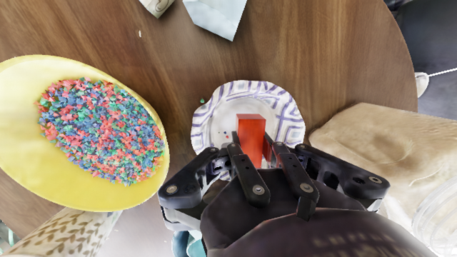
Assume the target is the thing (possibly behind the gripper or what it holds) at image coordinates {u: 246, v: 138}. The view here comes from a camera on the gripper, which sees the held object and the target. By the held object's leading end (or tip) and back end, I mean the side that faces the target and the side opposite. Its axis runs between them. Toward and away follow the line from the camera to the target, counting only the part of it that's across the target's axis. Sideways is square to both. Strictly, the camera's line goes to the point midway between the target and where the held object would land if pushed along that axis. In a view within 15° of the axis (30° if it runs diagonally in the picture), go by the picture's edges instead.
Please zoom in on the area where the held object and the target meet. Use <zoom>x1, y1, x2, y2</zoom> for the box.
<zoom>120, 20, 320, 220</zoom>
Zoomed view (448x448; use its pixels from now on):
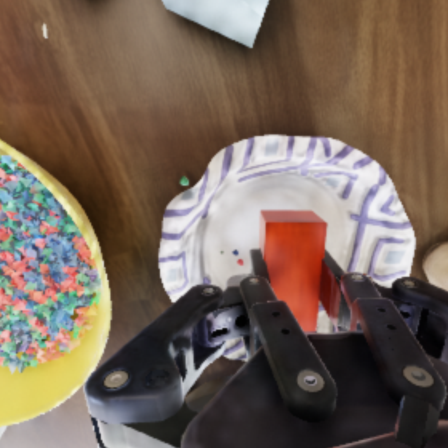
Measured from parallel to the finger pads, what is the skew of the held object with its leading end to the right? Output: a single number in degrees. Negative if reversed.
0
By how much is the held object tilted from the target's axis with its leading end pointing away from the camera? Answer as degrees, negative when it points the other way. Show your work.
If it were straight, the held object would be seen about 26° from end-on
It's seen about 23° from end-on
Its back end leans 26 - 23 = 3° nearer to the camera, so its leading end points further from the camera
Answer: 3
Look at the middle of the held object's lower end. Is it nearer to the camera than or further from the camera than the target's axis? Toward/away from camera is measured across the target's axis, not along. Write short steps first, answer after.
Leading end at [283, 260], target at [283, 264]
Gap along the axis ≈ 5.5 mm
Pushed straight in, it lands at [281, 256]
Its miss has a component of 8.4 px nearer to the camera
Scale that way ≈ 1.51 px/mm
Offset = 8.4 / 1.51 = 5.6 mm
Answer: nearer
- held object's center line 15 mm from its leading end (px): [288, 270]
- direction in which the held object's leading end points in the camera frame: [-0.05, -0.31, 0.95]
